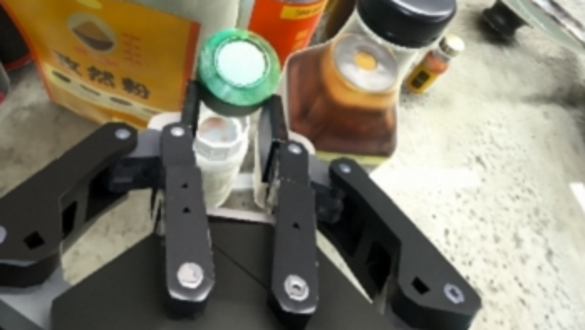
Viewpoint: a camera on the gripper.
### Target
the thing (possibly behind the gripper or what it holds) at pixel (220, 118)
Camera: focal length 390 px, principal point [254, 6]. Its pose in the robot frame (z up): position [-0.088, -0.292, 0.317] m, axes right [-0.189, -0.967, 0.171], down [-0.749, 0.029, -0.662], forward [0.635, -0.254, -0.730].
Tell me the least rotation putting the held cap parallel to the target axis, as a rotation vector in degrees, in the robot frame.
[-3, 7, 0]
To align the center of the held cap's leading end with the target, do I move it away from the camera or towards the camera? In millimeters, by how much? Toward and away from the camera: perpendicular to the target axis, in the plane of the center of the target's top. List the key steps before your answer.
Lower end at [232, 81], target at [220, 118]
Gap along the axis ≈ 30.1 mm
Pushed straight on, it lands at [225, 108]
Its miss has a component of 11.0 px away from the camera
Scale that way ≈ 1.64 px/mm
Offset = 11.0 / 1.64 = 6.7 mm
=> Towards, 6.7 mm
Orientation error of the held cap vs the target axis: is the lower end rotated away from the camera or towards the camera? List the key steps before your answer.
Lower end at [232, 81]
20 mm back along its center line: [241, 63]
If it were straight, that would be at [238, 59]
The difference has a component of 3.2 px towards the camera
At about 1.74 px/mm, that's 3.2 / 1.74 = 1.8 mm
Its tail end leans asin(1.8 / 20) = 5° that way, so its lower end points away from the camera
=> Away
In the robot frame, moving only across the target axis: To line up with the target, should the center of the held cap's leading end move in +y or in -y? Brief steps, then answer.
Move right ≈ -1.5 mm, along [-0.35, -0.94, 0.00]
Move away from the camera ≈ -6.7 mm, along [0.94, -0.35, 0.00]
y: -1.5 × -0.94 + -6.7 × -0.35 = 3.8 mm
=> +y
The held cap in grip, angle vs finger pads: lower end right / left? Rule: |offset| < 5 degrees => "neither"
neither
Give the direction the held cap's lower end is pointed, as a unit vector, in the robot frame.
[0.12, 0.06, -0.99]
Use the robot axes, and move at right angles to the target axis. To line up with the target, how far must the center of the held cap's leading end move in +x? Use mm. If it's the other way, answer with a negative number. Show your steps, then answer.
Move right ≈ -1.5 mm, along [-0.35, -0.94, 0.00]
Move away from the camera ≈ -6.7 mm, along [0.94, -0.35, 0.00]
x: -1.5 × -0.35 + -6.7 × 0.94 = -5.8 mm
=> -5.8
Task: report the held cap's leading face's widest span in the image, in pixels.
76 px
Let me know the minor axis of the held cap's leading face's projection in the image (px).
69 px
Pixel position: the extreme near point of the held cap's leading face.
[223, 117]
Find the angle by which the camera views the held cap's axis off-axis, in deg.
27 degrees
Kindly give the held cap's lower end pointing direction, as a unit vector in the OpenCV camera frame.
[-0.25, 0.57, 0.78]
